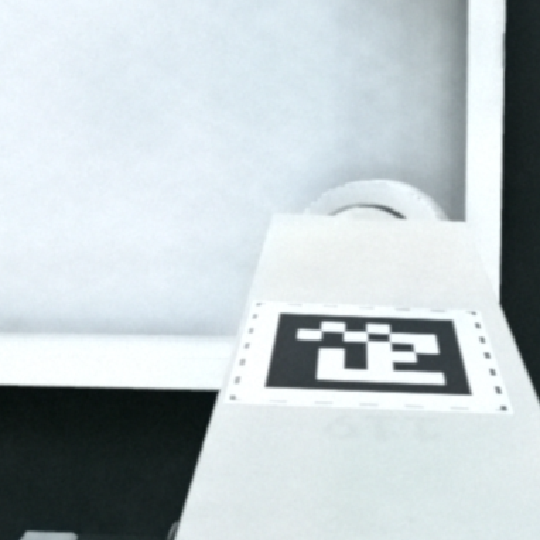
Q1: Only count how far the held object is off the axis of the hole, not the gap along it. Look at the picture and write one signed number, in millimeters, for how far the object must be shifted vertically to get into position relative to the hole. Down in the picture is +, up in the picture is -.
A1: +2.0 mm

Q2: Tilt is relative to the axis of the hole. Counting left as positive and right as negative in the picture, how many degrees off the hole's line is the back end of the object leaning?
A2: -8°

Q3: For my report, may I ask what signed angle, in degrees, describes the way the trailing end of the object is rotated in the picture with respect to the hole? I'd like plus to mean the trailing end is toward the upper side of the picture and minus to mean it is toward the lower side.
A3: -13°

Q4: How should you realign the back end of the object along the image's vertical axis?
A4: Tilt it up
